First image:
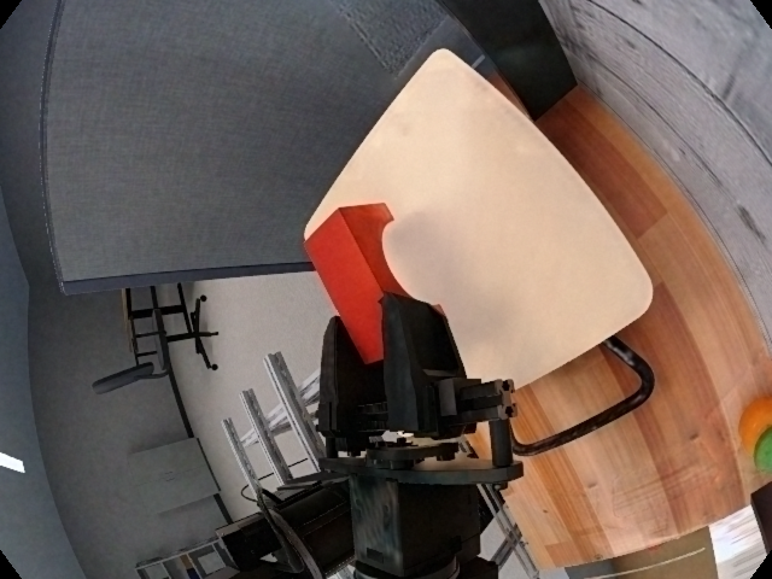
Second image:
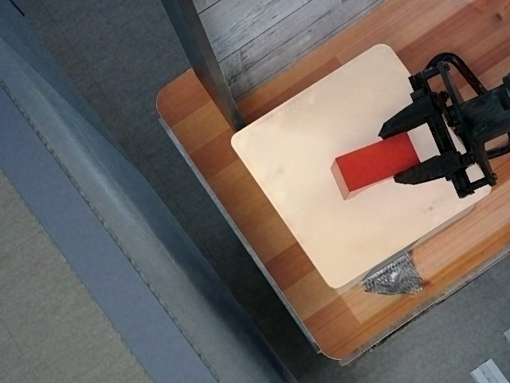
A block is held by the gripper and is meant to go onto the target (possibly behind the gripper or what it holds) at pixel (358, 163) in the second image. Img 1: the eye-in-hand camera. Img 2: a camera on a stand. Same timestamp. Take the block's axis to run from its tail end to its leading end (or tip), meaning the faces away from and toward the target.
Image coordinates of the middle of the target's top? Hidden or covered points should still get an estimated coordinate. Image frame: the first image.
(423, 250)
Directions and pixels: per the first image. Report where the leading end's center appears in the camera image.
(395, 273)
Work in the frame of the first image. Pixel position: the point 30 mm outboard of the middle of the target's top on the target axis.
(380, 250)
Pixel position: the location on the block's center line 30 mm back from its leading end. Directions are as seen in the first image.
(351, 291)
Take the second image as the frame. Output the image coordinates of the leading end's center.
(371, 171)
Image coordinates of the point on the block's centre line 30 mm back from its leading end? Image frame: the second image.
(379, 161)
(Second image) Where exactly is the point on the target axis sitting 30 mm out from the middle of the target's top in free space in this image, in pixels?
(358, 155)
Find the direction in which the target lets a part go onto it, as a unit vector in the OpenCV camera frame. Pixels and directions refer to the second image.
[0.10, 0.18, 0.98]
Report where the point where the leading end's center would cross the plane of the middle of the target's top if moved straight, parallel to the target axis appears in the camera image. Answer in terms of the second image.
(371, 174)
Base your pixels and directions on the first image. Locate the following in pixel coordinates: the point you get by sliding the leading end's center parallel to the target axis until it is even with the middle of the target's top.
(410, 272)
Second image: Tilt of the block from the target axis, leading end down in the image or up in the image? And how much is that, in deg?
down, 3°
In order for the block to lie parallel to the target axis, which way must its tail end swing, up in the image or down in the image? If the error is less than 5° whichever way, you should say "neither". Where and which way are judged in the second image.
neither
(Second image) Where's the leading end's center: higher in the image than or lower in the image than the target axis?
lower
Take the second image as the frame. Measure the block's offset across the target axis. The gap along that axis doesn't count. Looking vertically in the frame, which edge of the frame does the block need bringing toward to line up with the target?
The top edge
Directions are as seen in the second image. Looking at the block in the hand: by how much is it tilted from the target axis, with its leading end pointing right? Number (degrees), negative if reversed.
-10
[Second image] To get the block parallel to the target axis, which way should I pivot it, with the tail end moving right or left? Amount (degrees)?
left, 10°
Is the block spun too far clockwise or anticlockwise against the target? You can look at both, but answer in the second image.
clockwise
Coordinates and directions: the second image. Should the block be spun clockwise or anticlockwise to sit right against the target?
anticlockwise
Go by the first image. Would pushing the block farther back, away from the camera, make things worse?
Yes
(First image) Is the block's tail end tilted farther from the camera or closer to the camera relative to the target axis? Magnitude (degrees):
closer, 4°
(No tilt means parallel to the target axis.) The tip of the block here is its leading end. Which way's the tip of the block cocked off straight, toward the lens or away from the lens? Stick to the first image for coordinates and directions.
Away
